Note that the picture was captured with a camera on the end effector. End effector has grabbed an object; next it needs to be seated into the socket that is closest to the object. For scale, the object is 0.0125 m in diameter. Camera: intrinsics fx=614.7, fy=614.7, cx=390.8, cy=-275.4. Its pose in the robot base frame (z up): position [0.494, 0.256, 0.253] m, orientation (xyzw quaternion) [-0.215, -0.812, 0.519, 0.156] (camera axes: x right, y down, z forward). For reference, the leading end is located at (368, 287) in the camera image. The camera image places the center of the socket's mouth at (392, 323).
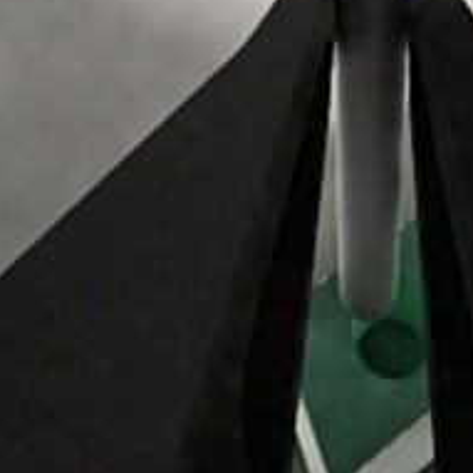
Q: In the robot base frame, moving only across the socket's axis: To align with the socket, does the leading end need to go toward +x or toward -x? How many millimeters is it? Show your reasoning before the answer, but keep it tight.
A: Move to the right ≈ 5.8 mm, along [-0.84, 0.55, 0.00]
Move further from the camera ≈ -1.1 mm, along [-0.55, -0.84, 0.00]
x: 5.8 × -0.84 + -1.1 × -0.55 = -4.3 mm
So: 4.3 mm -x
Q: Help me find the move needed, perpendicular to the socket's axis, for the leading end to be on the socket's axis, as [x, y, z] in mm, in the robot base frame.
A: [-4.2, 4.1, 0.0]
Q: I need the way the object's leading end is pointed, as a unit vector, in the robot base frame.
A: [0.00, 0.03, -1.00]
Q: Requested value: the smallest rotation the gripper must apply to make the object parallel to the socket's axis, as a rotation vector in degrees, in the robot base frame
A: [-2, 0, 0]
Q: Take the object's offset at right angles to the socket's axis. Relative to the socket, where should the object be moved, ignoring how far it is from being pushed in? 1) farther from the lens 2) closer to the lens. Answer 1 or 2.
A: 2
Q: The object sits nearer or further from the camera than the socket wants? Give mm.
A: Further, 1.1 mm.
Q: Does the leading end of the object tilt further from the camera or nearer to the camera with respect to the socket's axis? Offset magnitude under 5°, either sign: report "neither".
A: neither
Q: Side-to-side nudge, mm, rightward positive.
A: 5.8 mm
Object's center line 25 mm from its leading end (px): (369, 217)
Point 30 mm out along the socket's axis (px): (397, 249)
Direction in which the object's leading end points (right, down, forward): [-0.02, 0.92, 0.39]
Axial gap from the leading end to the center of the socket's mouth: 12.2 mm
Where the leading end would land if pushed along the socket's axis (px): (367, 315)
